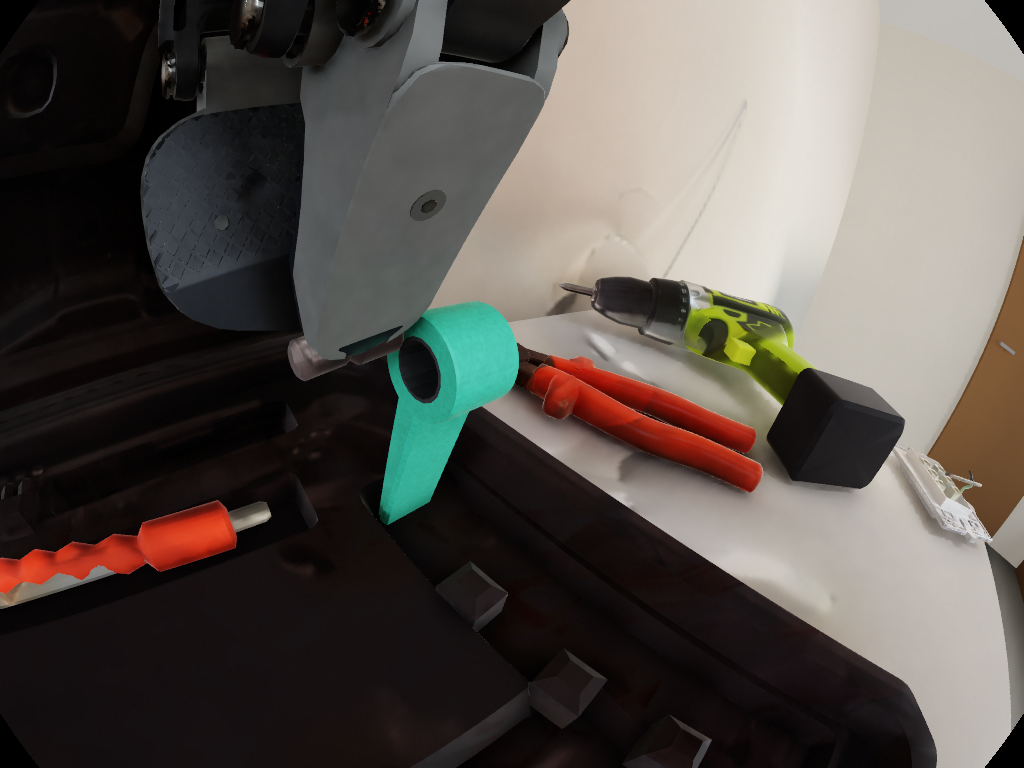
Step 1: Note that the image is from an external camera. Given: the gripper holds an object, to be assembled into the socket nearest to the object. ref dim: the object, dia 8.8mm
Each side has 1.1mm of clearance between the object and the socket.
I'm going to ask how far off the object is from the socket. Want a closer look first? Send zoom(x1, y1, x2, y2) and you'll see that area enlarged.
zoom(240, 210, 460, 430)
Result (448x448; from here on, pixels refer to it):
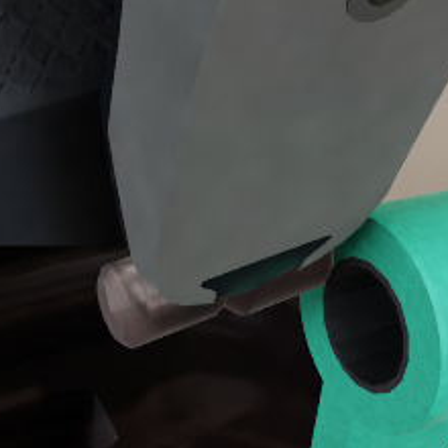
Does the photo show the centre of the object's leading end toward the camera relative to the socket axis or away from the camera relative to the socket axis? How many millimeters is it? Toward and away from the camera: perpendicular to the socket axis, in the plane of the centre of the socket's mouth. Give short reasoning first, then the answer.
Leading end at (312, 238), socket at (363, 326)
Gap along the axis ≈ 0.8 mm
Pushed straight in, it lands at (319, 236)
Its miss has a component of 20.0 px away from the camera
Scale that way ≈ 6.09 px/mm
Offset = 20.0 / 6.09 = 3.3 mm
Answer: Away, 3.3 mm
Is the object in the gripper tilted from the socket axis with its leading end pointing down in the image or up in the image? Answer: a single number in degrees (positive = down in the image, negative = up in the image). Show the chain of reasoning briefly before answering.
Leading end at (312, 238)
20 mm back along its center line: (112, 309)
If it were straight, that would be at (109, 287)
The difference has a component of 21.2 px down in the image
At about 12.52 px/mm, that's 21.2 / 12.52 = 1.7 mm
Its rear end leans asin(1.7 / 20) = 5° that way, so its leading end points up in the image
Answer: -5
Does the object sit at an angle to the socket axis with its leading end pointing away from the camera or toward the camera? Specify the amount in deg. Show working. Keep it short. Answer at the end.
Leading end at (312, 238)
20 mm back along its center line: (112, 309)
If it were straight, that would be at (109, 287)
The difference has a component of 3.8 px away from the camera
At about 3.93 px/mm, that's 3.8 / 3.93 = 1.0 mm
Its rear end leans asin(1.0 / 20) = 3° that way, so its leading end points toward the camera
Answer: Toward, 3°
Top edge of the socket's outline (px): (347, 265)
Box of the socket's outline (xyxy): [327, 266, 403, 385]
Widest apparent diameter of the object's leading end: 97 px
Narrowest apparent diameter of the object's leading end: 48 px
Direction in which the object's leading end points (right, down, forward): [0.66, -0.35, 0.67]
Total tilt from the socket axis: 6°
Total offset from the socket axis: 9.5 mm
